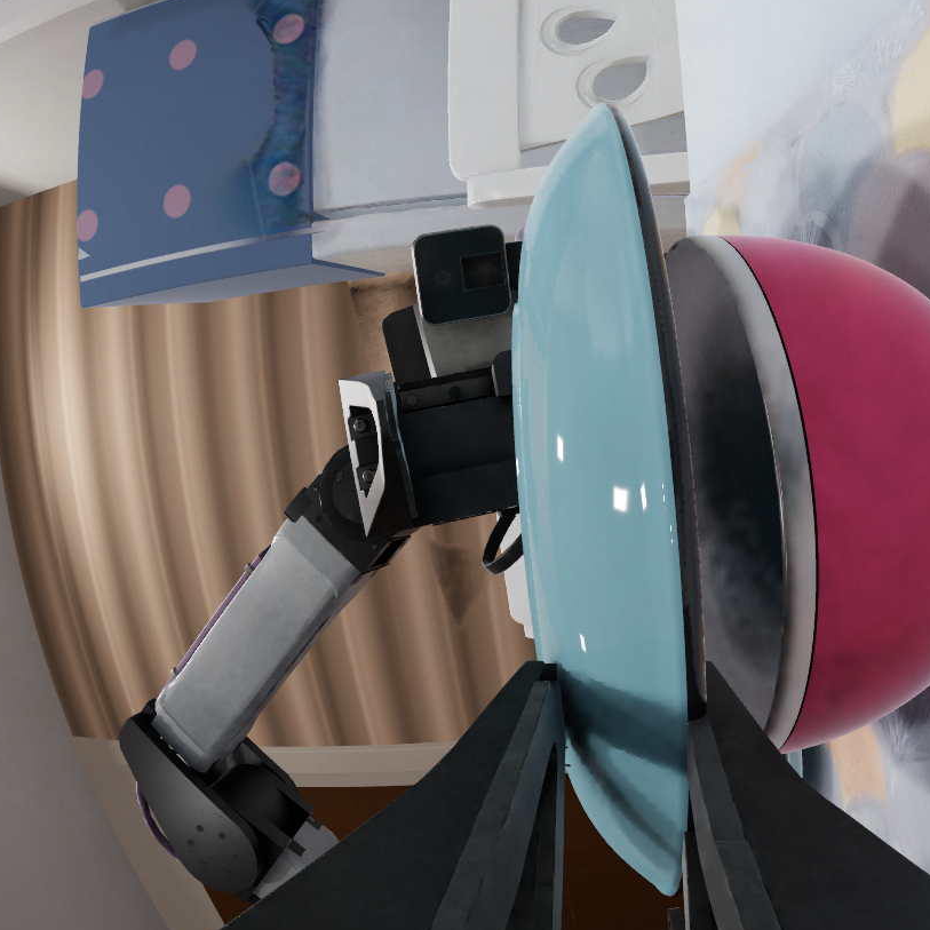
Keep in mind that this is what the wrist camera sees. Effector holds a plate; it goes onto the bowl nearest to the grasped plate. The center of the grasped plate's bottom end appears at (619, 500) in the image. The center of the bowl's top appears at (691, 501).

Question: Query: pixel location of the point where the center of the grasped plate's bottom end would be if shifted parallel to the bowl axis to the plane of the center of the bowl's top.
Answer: (685, 494)
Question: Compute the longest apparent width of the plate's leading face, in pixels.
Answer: 793 px
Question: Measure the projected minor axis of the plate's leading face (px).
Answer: 102 px
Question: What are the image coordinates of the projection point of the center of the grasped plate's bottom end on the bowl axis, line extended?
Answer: (622, 508)
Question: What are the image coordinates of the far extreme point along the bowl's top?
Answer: (650, 504)
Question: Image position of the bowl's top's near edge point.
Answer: (780, 494)
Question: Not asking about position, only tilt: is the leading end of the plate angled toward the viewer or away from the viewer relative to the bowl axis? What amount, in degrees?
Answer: toward, 1°
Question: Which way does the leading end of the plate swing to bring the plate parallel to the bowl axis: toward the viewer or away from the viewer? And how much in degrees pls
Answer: away, 1°
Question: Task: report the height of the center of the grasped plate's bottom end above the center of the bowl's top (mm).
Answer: 16.4 mm
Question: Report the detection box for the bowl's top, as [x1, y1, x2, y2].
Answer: [645, 237, 783, 760]
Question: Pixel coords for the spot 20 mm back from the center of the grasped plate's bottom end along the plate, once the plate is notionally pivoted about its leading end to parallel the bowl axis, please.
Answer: (535, 508)
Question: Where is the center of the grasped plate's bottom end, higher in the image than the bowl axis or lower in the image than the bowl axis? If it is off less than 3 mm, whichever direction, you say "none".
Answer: none
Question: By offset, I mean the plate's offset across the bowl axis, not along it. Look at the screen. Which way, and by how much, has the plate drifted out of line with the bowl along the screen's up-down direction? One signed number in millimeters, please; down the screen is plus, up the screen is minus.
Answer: -1.9 mm
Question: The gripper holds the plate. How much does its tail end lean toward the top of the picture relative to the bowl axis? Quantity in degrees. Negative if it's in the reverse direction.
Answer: +1
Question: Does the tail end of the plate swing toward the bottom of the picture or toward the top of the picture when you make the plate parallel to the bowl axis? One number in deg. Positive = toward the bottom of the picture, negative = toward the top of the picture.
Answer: +1
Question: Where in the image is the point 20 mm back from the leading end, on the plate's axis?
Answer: (535, 507)
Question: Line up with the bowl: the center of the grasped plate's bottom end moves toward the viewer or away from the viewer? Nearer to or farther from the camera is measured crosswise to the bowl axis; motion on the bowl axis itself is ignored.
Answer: toward
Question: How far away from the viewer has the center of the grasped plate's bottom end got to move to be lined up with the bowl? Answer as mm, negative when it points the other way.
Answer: -5.5
